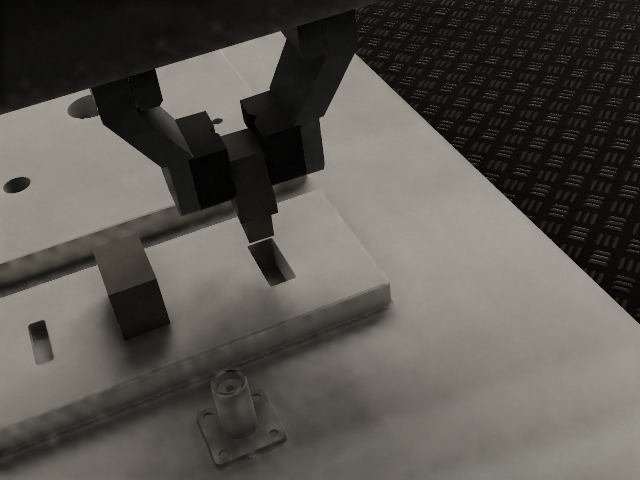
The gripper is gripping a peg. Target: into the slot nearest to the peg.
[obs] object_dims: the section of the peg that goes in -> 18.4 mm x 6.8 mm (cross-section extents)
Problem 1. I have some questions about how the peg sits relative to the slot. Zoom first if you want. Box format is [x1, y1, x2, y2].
[140, 40, 430, 330]
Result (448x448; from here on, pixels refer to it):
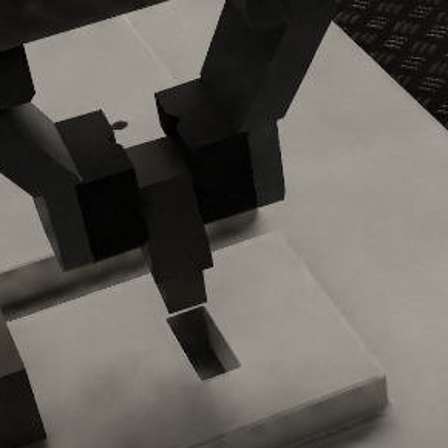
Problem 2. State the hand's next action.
Tilt the peg's top 10° to the far side, pivoting on its lower end. Turn it 3° counterclockwise, as seen from its top. Move the peg 2.7 mm right and 1.3 mm to the near side. Then guide it straight in.
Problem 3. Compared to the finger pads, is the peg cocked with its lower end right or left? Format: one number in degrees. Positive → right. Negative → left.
0
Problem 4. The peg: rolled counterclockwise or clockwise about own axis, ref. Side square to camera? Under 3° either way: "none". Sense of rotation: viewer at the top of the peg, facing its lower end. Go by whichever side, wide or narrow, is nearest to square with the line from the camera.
counterclockwise
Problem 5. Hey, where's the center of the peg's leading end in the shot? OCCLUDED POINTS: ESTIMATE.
(171, 271)
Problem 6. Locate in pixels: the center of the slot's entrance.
(202, 341)
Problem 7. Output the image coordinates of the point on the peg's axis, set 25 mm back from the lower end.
(153, 164)
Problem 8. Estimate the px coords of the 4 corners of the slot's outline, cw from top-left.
(165, 318), (203, 305), (241, 366), (201, 381)
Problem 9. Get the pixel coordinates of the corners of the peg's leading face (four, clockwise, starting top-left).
(137, 241), (173, 230), (207, 302), (169, 314)
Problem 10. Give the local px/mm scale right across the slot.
5.6
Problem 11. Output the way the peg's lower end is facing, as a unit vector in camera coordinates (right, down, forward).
[0.06, 0.66, 0.75]
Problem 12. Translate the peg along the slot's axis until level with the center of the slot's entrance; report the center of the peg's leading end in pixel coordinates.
(186, 340)
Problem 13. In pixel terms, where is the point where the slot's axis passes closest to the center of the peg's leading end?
(188, 272)
